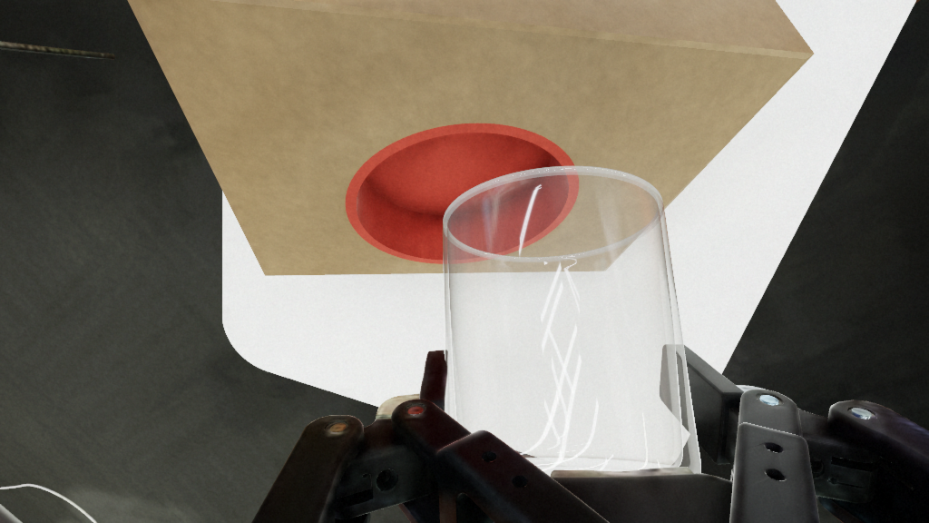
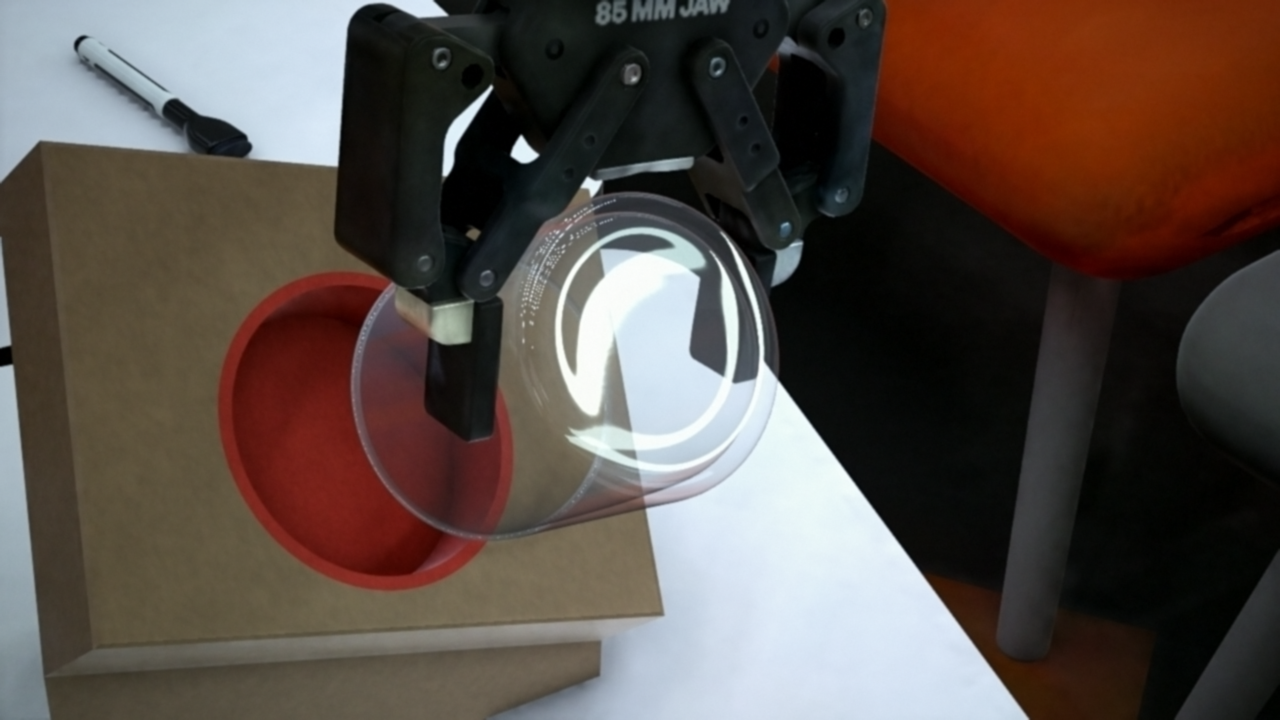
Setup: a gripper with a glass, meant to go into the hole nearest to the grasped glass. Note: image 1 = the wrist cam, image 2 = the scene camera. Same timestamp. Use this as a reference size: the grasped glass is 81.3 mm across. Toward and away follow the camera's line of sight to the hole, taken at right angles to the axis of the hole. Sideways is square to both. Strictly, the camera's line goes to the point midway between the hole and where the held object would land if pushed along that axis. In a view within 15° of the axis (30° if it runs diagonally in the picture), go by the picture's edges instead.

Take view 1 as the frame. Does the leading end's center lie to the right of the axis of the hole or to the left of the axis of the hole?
Right

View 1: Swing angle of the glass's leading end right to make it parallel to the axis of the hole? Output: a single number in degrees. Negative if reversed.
-7

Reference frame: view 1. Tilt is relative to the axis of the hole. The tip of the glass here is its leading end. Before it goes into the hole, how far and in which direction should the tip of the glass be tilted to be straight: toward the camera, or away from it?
8° away from the camera

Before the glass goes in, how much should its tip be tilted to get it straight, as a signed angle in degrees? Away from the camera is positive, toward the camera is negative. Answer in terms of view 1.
+8°
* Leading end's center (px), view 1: (548, 221)
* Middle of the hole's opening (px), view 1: (463, 209)
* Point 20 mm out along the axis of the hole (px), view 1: (469, 253)
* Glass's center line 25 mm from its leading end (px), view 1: (553, 283)
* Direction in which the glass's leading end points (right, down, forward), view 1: [-0.01, -0.94, 0.33]
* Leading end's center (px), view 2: (483, 394)
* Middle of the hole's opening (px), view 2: (371, 427)
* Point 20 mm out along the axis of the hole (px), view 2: (408, 405)
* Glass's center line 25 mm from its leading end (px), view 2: (528, 381)
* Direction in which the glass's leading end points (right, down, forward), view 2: [-0.54, 0.15, 0.83]
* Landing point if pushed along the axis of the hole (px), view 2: (465, 405)
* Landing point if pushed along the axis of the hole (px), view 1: (543, 200)
